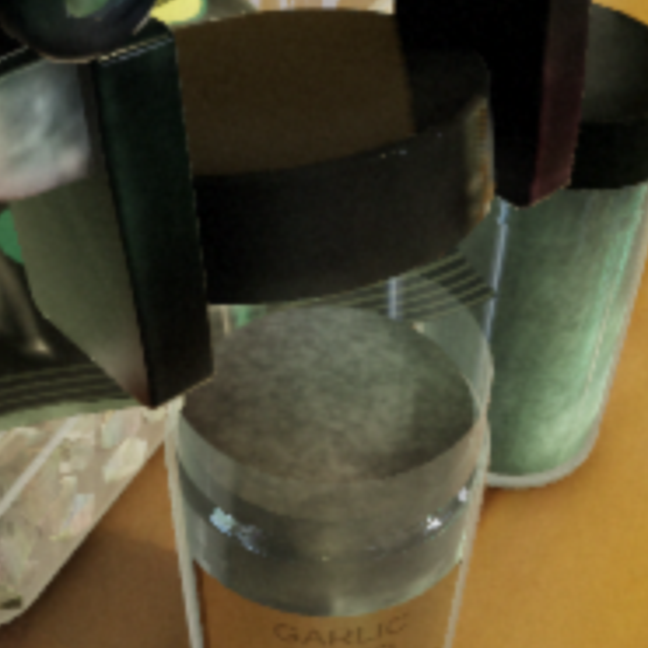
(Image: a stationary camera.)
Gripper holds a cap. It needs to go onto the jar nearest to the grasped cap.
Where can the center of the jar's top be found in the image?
(328, 404)
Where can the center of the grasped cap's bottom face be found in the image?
(279, 190)
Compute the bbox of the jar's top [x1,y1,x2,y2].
[184, 306, 471, 519]
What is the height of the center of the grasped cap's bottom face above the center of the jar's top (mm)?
33.4
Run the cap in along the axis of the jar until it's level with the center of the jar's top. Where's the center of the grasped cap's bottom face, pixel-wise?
(284, 406)
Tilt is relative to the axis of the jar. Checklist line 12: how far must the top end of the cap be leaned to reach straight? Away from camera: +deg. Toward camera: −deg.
-9.1°
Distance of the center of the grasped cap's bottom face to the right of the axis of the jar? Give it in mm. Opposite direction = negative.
-5.5
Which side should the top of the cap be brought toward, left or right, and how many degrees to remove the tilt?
Right, 5.9°
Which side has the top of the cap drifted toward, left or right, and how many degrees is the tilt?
Left, 5.9°
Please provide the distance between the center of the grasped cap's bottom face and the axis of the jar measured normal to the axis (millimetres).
5.5
